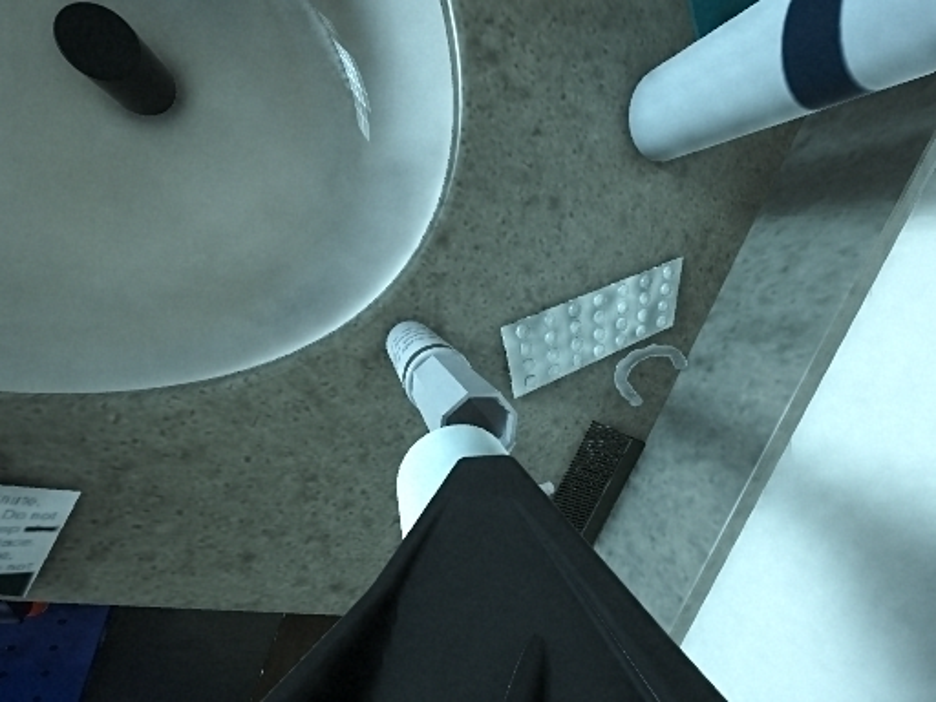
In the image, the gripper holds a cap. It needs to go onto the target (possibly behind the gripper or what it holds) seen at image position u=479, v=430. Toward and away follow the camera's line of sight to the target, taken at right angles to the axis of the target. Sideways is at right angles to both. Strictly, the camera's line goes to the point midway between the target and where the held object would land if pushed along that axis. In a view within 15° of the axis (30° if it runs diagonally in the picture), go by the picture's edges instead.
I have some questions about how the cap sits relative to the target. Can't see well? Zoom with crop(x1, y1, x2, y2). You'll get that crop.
crop(290, 310, 560, 580)
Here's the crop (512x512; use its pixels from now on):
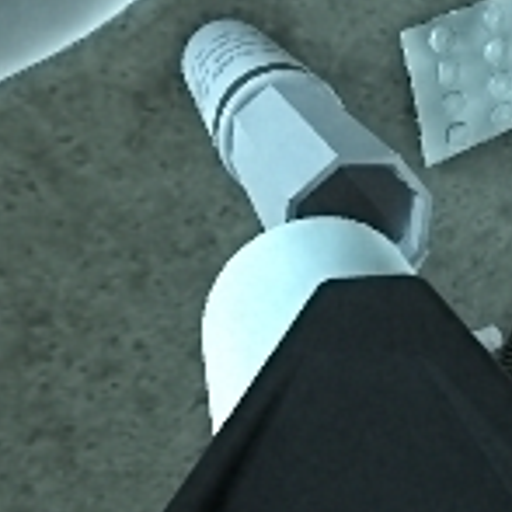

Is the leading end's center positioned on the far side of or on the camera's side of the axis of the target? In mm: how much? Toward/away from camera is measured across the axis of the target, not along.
far side, 2.9 mm

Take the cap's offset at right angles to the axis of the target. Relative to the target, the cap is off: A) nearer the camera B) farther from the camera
B

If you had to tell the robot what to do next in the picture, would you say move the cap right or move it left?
I'd say move it right.

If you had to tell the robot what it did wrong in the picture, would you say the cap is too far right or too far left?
I'd say it's too far left.

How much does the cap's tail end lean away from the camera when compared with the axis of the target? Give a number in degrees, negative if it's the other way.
1

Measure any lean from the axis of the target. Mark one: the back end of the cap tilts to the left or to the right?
left

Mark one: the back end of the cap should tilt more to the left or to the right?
right
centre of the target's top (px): (359, 228)
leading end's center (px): (308, 306)
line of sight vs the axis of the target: 33°
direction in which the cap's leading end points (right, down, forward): [-0.27, -0.28, 0.92]
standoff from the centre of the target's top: 4.4 mm
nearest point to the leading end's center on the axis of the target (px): (370, 242)
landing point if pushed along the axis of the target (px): (300, 289)
